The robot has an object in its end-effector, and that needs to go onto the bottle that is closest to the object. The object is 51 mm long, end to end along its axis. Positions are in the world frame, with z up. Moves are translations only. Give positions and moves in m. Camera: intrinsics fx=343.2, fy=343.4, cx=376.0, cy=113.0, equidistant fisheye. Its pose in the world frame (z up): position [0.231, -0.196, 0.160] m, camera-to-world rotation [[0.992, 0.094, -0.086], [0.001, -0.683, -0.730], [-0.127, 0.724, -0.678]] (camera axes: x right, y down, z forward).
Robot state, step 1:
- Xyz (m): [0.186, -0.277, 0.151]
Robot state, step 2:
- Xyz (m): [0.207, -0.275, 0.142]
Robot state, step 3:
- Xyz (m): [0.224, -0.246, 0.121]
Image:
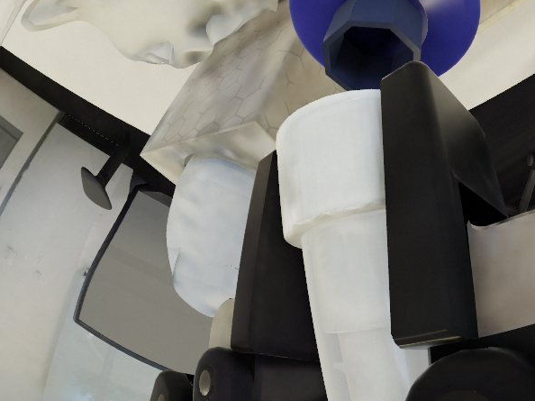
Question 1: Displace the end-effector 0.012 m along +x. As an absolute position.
[0.236, -0.246, 0.121]

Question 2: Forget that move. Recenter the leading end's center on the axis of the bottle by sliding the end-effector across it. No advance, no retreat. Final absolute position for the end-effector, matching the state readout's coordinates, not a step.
[0.224, -0.244, 0.121]

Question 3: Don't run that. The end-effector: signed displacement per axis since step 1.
[0.038, 0.031, -0.030]
